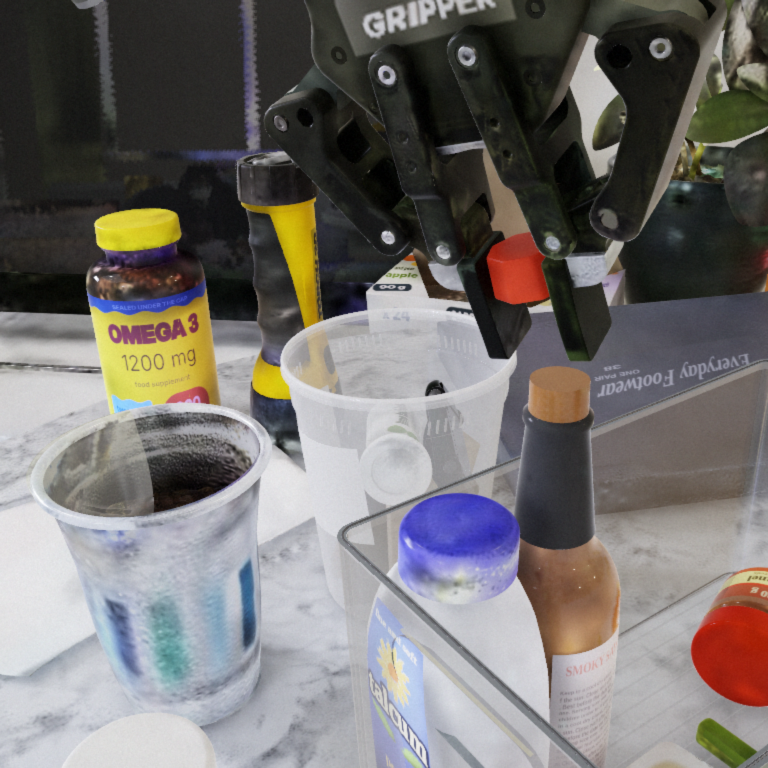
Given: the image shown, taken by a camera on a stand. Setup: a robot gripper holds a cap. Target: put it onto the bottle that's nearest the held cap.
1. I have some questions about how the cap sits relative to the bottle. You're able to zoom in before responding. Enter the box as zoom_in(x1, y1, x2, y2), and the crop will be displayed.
zoom_in(460, 190, 690, 420)
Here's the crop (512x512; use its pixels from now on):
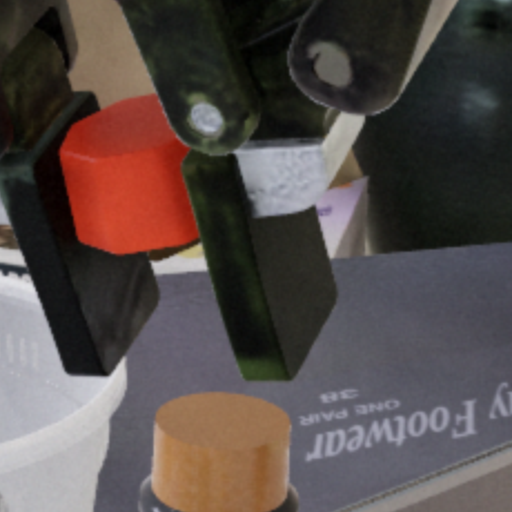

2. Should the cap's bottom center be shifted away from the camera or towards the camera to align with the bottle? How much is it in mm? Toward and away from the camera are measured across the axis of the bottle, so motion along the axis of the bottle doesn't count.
Away, 6.5 mm

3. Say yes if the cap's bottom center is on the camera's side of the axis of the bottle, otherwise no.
Yes

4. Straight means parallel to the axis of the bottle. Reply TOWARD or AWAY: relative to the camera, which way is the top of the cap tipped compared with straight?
TOWARD
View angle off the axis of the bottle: 65 deg
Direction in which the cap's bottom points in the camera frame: [0.30, 0.85, 0.43]

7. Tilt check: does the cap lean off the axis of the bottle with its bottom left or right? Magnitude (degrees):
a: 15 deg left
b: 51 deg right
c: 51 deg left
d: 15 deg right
d

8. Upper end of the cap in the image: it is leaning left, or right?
left
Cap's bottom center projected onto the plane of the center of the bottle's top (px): (154, 435)

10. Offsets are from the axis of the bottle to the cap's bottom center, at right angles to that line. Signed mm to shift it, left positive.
-9.9 mm

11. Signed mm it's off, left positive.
9.9 mm
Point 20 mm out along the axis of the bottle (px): (229, 296)
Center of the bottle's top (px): (222, 419)
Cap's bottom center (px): (163, 214)
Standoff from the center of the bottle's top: 34.6 mm
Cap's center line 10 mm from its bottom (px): (146, 149)
